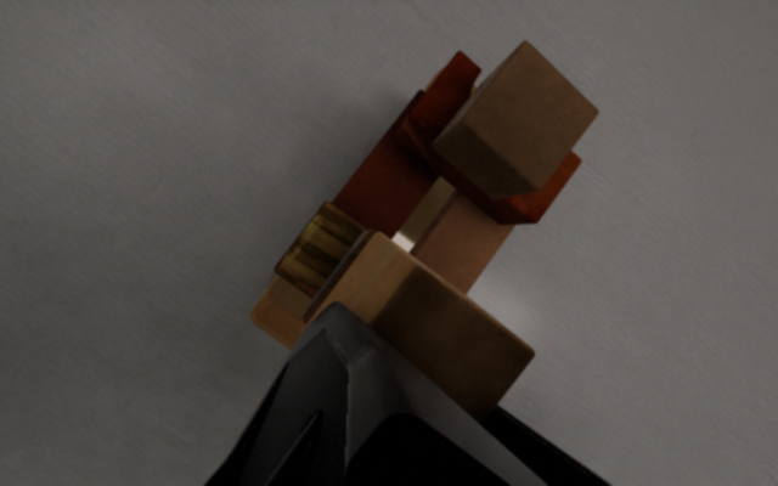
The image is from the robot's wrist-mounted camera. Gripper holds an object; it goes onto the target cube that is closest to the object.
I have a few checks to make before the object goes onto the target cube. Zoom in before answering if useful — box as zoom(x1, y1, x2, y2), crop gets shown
zoom(240, 140, 560, 460)
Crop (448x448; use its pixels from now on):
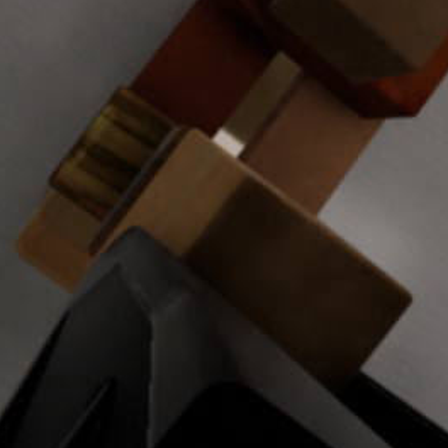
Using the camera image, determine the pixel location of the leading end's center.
(206, 241)
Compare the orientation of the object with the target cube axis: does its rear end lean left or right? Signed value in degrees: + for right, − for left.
6
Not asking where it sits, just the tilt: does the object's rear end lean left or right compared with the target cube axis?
Right
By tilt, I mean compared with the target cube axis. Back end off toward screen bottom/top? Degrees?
Toward screen bottom, 12°
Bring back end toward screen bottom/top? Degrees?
Toward screen top, 12°
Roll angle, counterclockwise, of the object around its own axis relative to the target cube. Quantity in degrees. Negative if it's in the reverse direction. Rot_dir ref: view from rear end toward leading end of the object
1
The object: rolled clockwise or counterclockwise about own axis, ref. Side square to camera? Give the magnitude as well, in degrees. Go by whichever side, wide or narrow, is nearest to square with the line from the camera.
24° counterclockwise
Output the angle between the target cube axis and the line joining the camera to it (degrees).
12
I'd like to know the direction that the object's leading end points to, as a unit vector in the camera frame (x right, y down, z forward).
[-0.23, -0.21, 0.95]
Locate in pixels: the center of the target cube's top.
(199, 234)
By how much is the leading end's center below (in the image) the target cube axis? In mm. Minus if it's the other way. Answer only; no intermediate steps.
0.2
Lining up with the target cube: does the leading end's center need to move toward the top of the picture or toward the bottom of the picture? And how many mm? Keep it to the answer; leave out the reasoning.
0.2 mm up
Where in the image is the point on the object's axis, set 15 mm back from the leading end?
(230, 283)
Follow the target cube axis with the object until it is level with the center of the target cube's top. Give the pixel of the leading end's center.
(202, 234)
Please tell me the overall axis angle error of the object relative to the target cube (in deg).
13
